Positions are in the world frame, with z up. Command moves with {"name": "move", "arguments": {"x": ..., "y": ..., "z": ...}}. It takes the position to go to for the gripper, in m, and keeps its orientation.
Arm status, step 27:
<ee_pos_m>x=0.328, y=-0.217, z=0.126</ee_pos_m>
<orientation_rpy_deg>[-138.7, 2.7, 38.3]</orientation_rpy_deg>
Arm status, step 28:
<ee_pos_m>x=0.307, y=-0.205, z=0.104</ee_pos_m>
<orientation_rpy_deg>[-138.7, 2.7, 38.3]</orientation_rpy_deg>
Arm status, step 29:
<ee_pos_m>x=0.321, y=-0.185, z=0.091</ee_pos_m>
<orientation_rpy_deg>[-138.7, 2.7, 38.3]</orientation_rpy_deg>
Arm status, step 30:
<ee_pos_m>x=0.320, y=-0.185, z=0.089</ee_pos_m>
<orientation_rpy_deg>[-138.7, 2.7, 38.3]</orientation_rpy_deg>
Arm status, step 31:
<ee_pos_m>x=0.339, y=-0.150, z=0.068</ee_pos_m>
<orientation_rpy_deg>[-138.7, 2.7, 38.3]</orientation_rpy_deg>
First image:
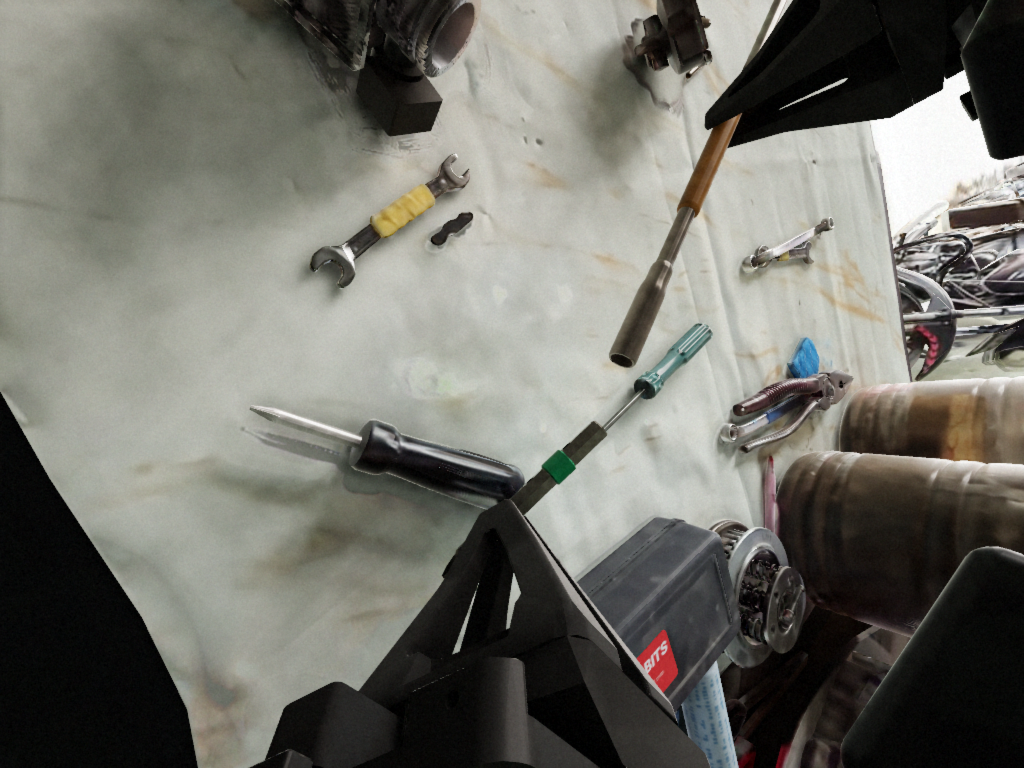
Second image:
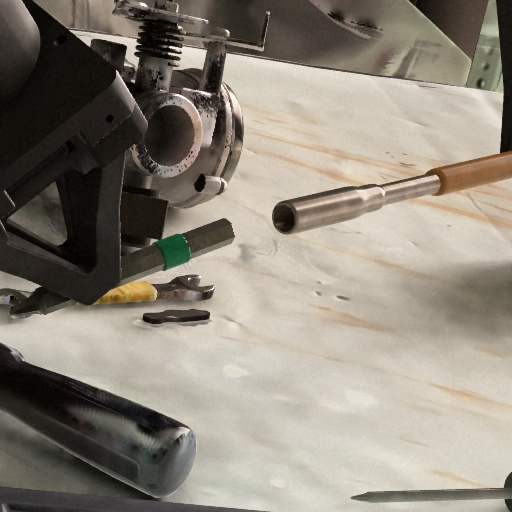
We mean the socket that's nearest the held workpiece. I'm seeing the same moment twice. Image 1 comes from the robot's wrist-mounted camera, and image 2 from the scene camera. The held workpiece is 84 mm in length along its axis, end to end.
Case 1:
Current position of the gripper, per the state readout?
x=0.339, y=-0.150, z=0.068
